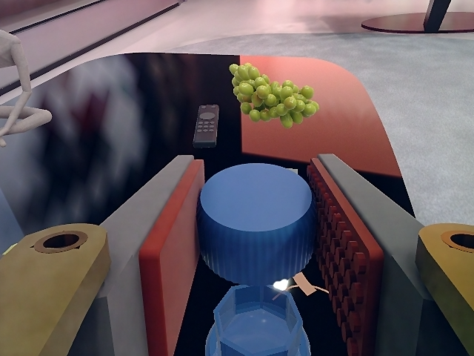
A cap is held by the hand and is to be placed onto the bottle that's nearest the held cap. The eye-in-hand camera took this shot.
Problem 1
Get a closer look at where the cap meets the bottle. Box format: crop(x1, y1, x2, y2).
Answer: crop(160, 106, 410, 356)
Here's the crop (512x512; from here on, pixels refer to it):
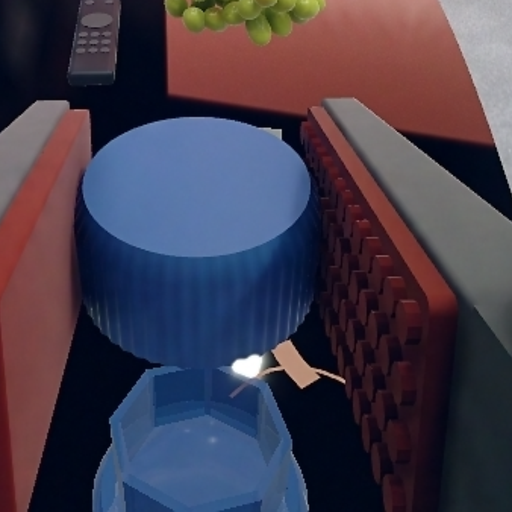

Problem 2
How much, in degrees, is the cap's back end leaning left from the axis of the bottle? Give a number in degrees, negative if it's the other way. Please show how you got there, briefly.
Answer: Leading end at [196, 276]
10 mm back along its center line: [196, 217]
If it were straight, that would be at [196, 218]
The difference has a component of 0.6 px left
At about 8.1 px/mm, that's 0.6 / 8.1 = 0.1 mm
Its back end leans asin(0.1 / 10) = 1° that way, so its leading end points right
Answer: 1

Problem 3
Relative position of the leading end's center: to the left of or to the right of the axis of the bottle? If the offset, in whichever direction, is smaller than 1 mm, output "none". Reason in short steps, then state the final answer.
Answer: Leading end at [196, 276], bottle at [199, 429]
Gap along the axis ≈ 20.2 mm
Pushed straight on, it lands at [197, 374]
Its miss has a component of 2.4 px left
Scale that way ≈ 7.07 px/mm
Offset = 2.4 / 7.07 = 0.3 mm
Answer: none

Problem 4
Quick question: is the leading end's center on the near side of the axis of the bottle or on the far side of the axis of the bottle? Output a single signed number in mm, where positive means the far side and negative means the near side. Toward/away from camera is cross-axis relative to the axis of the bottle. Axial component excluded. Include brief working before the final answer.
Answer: Leading end at [196, 276], bottle at [199, 429]
Gap along the axis ≈ 20.2 mm
Pushed straight on, it lands at [197, 374]
Its miss has a component of 54.9 px to the far side
Scale that way ≈ 6.02 px/mm
Offset = 54.9 / 6.02 = 9.1 mm
Answer: 9.1

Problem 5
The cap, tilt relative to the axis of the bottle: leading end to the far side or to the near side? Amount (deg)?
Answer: Near side, 1°
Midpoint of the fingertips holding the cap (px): [194, 185]
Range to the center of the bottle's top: 11.4 cm
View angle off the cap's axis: 46°
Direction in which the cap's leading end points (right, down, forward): [0.04, 0.82, 0.58]
